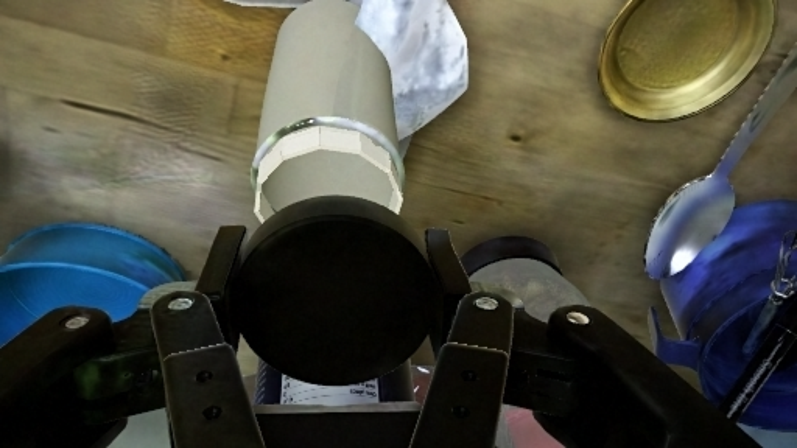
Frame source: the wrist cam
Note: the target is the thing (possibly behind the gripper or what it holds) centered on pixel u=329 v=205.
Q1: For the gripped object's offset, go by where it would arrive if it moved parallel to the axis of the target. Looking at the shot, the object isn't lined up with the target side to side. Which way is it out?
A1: Right

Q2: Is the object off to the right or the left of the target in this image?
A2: The right

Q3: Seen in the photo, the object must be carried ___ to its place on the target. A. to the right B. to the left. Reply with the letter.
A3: B

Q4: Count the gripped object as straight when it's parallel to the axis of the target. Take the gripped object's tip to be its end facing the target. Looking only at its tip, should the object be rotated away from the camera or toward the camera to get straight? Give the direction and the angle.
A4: Toward the camera, 17°

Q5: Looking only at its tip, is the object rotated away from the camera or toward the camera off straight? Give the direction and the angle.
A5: Away from the camera, 17°

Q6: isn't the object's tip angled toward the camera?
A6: no
